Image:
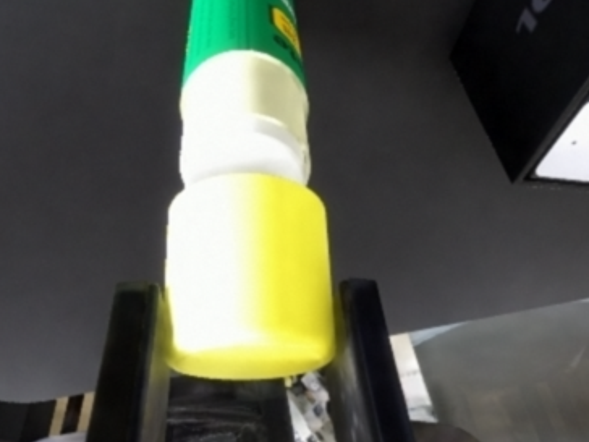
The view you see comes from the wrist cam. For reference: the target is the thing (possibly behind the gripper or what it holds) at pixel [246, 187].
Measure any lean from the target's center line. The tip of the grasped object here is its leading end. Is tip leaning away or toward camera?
toward

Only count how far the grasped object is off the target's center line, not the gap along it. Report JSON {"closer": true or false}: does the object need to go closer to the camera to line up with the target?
{"closer": true}

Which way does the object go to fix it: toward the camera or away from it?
Toward the camera, 2.7 mm.
